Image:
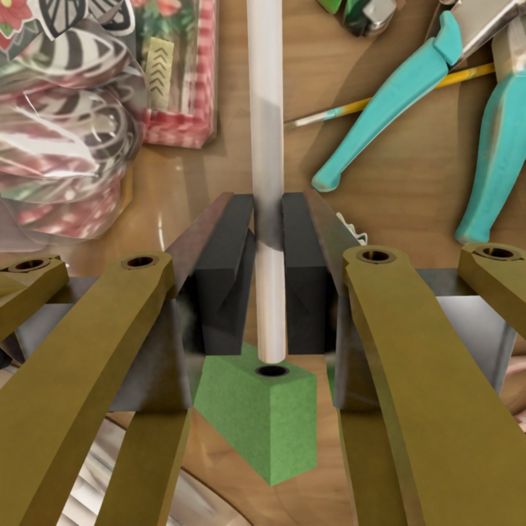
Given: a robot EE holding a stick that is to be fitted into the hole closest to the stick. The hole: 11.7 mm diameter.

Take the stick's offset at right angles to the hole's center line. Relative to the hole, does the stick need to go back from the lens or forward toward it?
Back from the lens, 4 mm.
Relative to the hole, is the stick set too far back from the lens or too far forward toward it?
Too far forward toward the lens, 4 mm.
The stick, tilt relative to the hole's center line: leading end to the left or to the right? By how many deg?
0.9 deg right
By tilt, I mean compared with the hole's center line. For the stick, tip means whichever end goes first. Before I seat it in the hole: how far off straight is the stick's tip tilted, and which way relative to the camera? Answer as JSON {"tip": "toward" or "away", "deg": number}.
{"tip": "away", "deg": 12.5}
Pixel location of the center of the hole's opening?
(272, 370)
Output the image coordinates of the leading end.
(271, 357)
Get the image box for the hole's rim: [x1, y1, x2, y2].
[258, 366, 286, 375]
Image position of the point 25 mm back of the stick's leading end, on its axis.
(270, 299)
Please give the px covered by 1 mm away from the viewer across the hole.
0.8
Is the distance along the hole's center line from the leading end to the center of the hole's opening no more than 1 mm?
No
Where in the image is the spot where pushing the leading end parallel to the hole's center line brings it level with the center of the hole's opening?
(272, 374)
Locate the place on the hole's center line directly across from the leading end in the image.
(272, 354)
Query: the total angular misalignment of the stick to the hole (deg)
12.5
